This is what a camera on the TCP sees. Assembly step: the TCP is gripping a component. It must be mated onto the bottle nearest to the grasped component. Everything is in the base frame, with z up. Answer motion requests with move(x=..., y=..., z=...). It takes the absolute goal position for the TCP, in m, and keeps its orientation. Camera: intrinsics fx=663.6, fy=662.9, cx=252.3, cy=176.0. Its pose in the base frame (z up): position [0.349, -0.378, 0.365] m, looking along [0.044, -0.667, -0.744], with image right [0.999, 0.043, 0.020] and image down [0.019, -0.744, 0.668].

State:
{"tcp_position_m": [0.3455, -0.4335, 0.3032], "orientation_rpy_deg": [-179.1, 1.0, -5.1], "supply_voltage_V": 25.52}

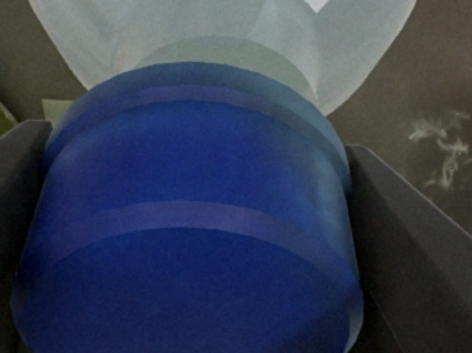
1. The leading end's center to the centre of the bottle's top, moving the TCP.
move(x=0.3476, y=-0.4319, z=0.2929)
